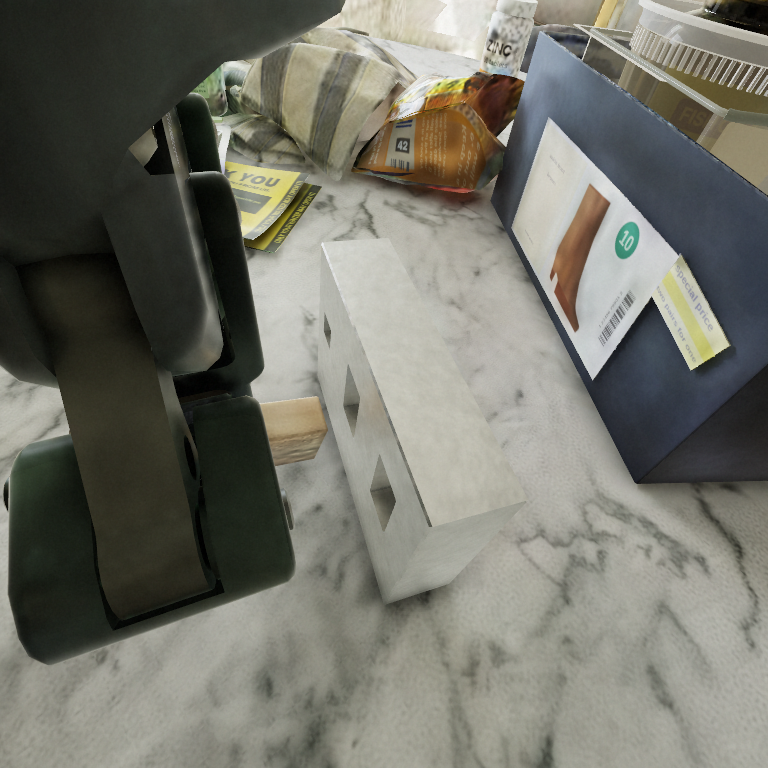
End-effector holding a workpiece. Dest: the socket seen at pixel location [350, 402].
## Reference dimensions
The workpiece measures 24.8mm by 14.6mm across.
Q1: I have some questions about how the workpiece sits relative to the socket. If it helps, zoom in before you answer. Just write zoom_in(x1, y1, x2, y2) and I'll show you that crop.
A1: zoom_in(200, 310, 400, 510)
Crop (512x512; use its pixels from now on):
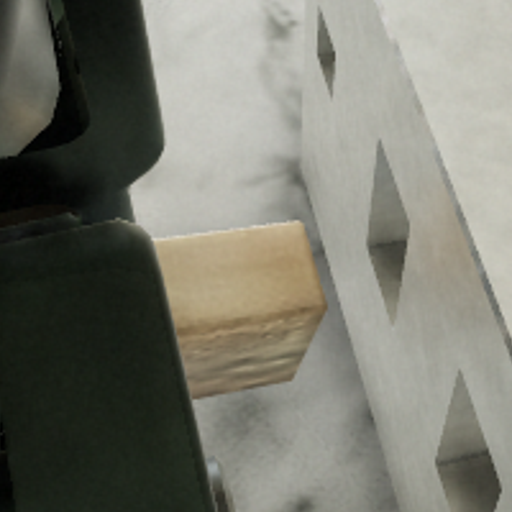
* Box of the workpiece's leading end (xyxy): [272, 217, 331, 382]
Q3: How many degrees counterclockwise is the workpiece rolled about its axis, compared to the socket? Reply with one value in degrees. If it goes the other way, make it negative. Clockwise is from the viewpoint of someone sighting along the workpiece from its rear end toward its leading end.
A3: -7.5
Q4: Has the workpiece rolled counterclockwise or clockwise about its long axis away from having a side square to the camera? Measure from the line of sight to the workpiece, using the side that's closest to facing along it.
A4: Counterclockwise
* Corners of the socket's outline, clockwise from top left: (378, 133), (410, 225), (393, 331), (366, 245)
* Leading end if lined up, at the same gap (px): (303, 251)
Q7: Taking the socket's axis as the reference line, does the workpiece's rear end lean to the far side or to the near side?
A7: Near side
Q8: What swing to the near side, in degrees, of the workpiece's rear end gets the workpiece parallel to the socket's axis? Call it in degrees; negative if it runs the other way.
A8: -9.0
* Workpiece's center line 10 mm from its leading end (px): (232, 314)
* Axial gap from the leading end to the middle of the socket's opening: 12 mm
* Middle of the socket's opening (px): (386, 236)
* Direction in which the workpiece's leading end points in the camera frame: [0.89, -0.11, 0.44]
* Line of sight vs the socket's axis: 77.6 degrees
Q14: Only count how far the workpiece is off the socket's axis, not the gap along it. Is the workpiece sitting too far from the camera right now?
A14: Yes
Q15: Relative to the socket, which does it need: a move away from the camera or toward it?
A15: toward
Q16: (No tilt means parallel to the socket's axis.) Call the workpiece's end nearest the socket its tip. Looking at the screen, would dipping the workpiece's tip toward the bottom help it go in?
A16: No
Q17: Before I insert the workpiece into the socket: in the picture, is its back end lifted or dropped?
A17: Lifted
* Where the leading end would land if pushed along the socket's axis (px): (375, 288)
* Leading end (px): (299, 303)
